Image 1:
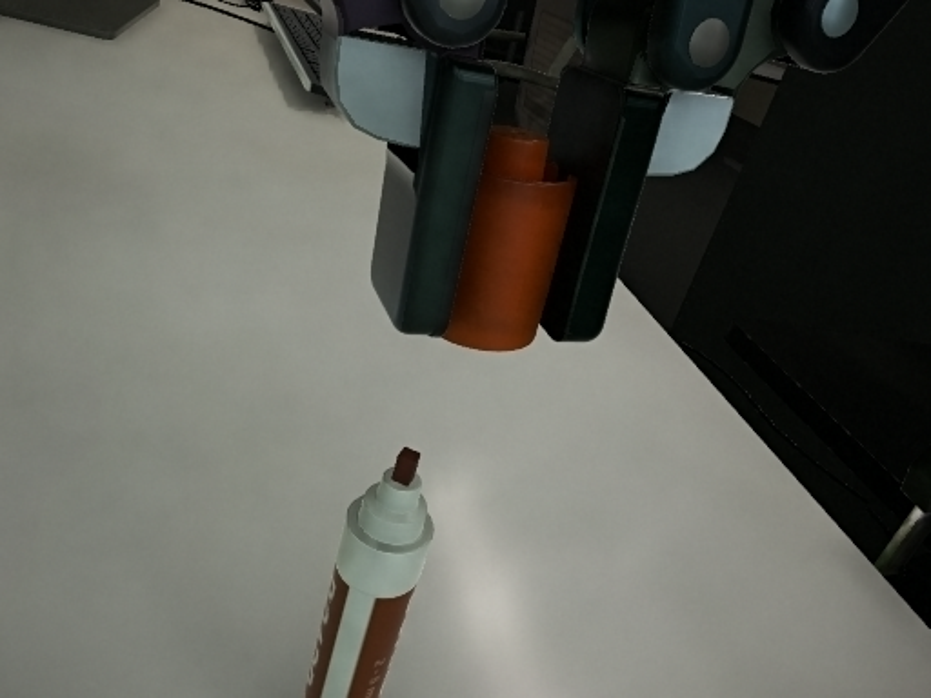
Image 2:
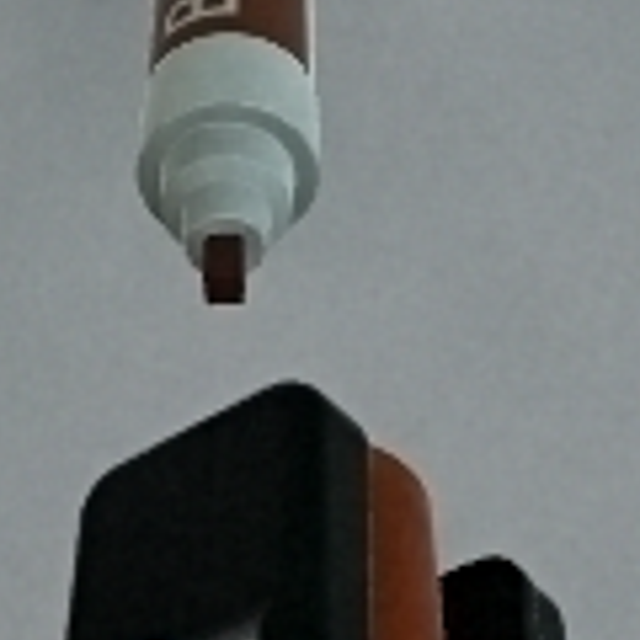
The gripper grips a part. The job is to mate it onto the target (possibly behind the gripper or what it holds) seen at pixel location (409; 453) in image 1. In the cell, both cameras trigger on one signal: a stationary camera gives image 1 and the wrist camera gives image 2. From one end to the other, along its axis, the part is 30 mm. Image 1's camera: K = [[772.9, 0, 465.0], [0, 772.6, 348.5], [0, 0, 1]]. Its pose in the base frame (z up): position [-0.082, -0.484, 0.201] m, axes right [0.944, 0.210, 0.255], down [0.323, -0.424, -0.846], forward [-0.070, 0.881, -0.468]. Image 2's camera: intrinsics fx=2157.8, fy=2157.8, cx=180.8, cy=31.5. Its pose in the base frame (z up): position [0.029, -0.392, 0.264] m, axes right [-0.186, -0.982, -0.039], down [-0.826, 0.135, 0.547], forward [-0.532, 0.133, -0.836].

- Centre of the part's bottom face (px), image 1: [478, 325]
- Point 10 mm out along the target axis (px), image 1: [421, 410]
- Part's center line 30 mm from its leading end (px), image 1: [516, 133]
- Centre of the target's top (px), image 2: [223, 290]
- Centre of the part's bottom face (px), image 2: [310, 510]
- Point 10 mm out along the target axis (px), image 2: [221, 365]
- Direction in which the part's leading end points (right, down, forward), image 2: [0.06, -0.63, 0.78]
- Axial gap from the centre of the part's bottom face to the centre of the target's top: 0.0340 m
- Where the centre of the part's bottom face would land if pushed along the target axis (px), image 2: [306, 228]
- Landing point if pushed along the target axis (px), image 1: [428, 490]
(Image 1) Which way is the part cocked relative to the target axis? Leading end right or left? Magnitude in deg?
Right, 5 degrees
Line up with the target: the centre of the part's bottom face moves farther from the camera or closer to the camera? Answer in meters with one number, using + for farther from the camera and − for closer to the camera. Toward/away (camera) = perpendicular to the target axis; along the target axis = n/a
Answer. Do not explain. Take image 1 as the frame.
0.0090
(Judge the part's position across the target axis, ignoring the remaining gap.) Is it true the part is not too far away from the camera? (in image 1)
Yes
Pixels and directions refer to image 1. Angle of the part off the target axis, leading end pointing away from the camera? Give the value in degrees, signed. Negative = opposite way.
-2
